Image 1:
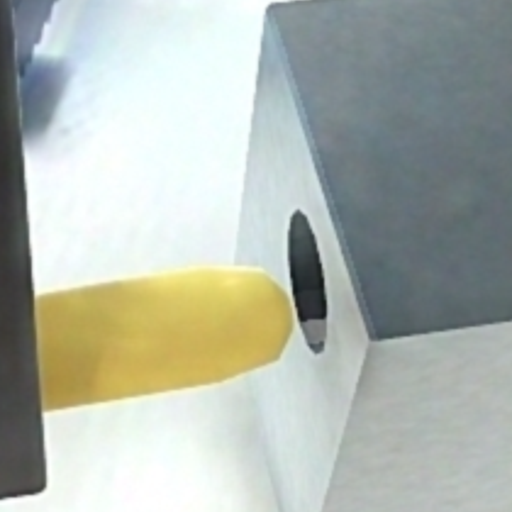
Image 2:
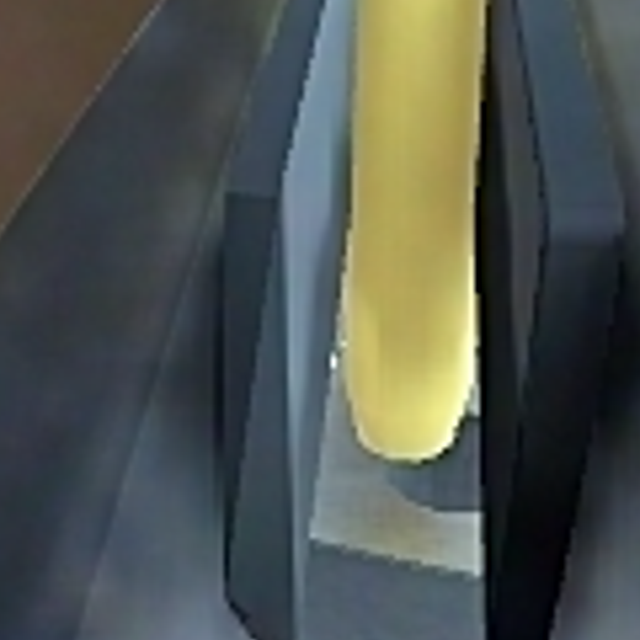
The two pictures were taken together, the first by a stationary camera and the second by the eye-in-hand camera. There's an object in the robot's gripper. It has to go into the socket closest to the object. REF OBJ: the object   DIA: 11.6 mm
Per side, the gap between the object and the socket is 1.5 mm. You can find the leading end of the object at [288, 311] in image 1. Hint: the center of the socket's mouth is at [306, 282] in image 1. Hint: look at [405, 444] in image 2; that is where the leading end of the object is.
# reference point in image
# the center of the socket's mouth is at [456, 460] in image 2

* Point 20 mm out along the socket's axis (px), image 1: [108, 310]
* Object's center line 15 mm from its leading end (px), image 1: [135, 337]
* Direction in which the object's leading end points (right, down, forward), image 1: [0.98, -0.17, 0.06]
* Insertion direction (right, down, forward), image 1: [0.99, -0.14, 0.07]
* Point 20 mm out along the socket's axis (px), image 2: [472, 294]
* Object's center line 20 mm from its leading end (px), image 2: [413, 267]
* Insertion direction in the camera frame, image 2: [-0.02, 0.90, 0.43]
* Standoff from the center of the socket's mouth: 3 mm
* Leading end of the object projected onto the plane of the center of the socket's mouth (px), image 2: [403, 469]
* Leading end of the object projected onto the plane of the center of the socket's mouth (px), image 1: [321, 306]
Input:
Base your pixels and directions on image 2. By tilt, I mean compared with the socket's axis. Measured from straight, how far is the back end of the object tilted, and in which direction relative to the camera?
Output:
2°, away from the camera
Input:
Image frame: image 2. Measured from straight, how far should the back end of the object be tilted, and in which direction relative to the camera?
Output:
2°, toward the camera
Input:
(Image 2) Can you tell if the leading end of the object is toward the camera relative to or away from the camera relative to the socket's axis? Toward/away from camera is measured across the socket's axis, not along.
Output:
Toward
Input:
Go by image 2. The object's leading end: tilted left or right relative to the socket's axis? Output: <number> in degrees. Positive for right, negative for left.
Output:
1
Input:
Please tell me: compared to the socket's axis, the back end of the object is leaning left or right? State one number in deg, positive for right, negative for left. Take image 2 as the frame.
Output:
-1
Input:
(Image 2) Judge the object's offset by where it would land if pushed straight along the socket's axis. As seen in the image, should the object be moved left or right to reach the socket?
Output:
Right
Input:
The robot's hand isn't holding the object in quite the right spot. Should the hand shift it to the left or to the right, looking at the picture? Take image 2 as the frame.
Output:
It should shift it to the right.
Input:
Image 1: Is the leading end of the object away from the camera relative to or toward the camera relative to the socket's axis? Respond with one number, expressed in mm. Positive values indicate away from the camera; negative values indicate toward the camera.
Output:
-5
